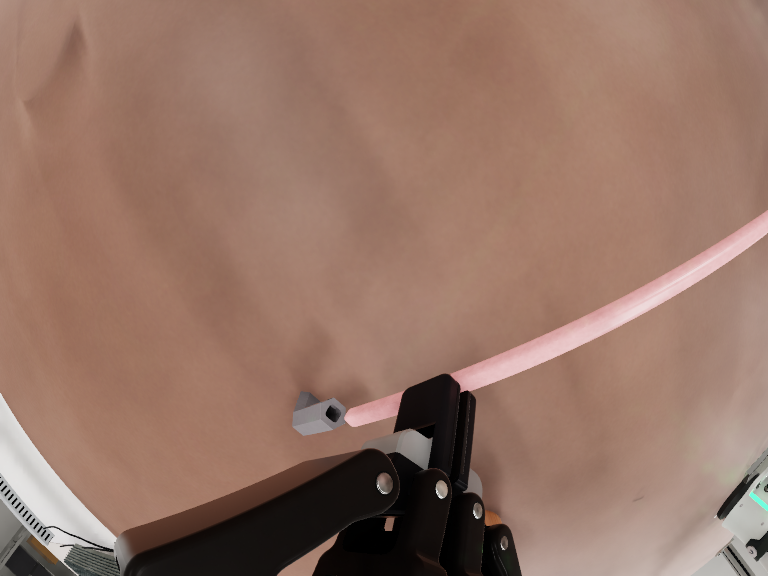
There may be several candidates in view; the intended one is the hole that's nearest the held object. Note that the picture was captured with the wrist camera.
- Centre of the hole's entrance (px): (333, 413)
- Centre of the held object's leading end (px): (349, 418)
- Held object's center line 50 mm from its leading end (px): (435, 391)
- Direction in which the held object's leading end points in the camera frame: [-0.70, 0.45, 0.55]
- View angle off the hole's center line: 34°
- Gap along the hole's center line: 19 mm
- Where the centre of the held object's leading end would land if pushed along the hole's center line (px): (328, 423)

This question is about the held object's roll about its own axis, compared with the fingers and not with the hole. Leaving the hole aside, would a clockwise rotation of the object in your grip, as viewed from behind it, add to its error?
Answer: Yes

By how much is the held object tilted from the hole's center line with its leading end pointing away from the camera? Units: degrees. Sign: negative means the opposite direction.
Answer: -6

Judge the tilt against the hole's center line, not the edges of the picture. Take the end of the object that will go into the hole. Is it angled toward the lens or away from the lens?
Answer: Toward the lens

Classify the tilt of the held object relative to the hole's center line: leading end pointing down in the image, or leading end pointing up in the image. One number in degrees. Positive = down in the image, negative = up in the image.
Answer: 1

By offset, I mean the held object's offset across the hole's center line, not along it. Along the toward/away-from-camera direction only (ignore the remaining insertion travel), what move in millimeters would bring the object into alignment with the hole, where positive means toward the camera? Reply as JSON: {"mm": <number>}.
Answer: {"mm": -5}

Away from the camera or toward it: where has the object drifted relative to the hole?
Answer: Toward it
